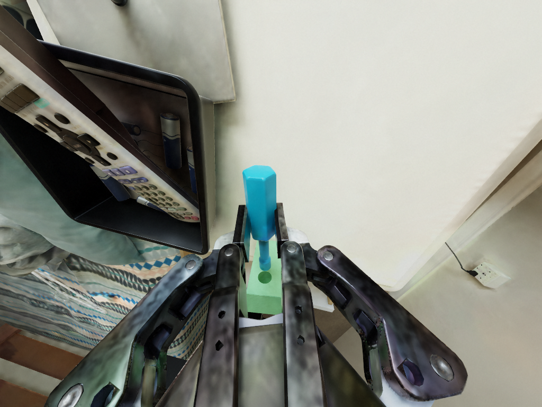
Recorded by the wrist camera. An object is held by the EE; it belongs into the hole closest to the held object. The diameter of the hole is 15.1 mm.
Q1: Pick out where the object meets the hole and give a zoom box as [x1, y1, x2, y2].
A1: [210, 220, 310, 320]
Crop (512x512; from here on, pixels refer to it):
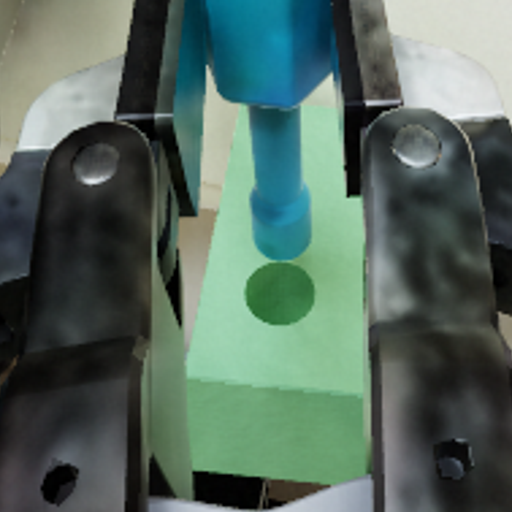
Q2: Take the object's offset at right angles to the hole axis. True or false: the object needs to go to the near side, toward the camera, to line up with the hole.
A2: True
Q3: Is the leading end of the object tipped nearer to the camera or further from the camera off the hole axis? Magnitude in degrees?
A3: Further, 7.5°
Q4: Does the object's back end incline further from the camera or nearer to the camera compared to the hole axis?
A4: Nearer
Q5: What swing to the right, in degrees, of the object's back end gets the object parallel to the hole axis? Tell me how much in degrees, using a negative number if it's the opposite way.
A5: 3.6
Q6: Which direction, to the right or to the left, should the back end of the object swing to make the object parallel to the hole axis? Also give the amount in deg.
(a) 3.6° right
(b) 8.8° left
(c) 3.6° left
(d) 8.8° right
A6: a
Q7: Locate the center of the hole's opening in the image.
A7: (280, 292)
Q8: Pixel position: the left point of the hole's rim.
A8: (244, 290)
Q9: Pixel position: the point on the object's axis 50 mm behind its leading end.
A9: (273, 68)
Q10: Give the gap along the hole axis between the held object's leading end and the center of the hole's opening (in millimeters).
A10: 16 mm
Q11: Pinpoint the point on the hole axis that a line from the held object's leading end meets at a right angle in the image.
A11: (283, 241)
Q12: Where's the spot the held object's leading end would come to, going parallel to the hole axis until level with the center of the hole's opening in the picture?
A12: (279, 285)
